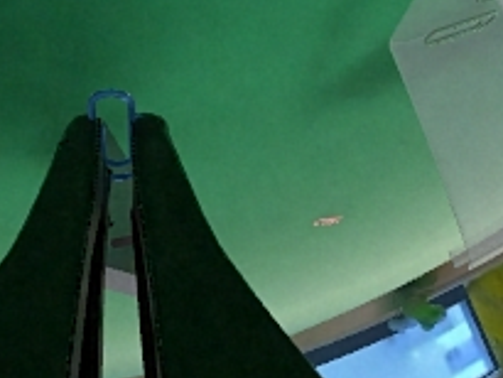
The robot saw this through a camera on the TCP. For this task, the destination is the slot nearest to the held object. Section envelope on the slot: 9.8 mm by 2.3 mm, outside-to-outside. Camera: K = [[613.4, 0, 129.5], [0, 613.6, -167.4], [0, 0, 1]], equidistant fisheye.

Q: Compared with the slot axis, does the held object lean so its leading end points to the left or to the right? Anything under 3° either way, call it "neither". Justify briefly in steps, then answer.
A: Leading end at (118, 178)
20 mm back along its center line: (116, 120)
If it were straight, that would be at (118, 136)
The difference has a component of 3.7 px to the left
At about 6.39 px/mm, that's 3.7 / 6.39 = 0.6 mm
Its rear end leans asin(0.6 / 20) = 2° that way, so its leading end points to the right
Final answer: neither
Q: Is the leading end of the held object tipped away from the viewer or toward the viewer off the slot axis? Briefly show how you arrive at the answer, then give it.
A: If it were straight, the held object would be seen about 20° from end-on
It's seen about 28° from end-on
Its rear end leans 28 - 20 = 8° away from the viewer, so its leading end points toward the viewer
Final answer: toward
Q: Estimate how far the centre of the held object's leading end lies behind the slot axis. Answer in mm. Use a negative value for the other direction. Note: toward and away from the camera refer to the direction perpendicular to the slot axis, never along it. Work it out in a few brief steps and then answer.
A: Leading end at (118, 178), slot at (132, 239)
Gap along the axis ≈ 27.9 mm
Pushed straight in, it lands at (118, 219)
Its miss has a component of 19.4 px away from the viewer
Scale that way ≈ 4.13 px/mm
Offset = 19.4 / 4.13 = 4.7 mm
Final answer: +4.7
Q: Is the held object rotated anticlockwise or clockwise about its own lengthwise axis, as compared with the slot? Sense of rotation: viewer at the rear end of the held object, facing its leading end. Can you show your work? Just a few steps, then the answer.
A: Across its leading end, its midline runs from (101, 178) to (135, 178)
Matched to the slot, that would run from (102, 182) to (135, 175)
So it's rolled about 12° clockwise
Final answer: clockwise
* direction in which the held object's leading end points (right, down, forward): [0.01, 0.87, 0.49]
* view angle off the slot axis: 15°
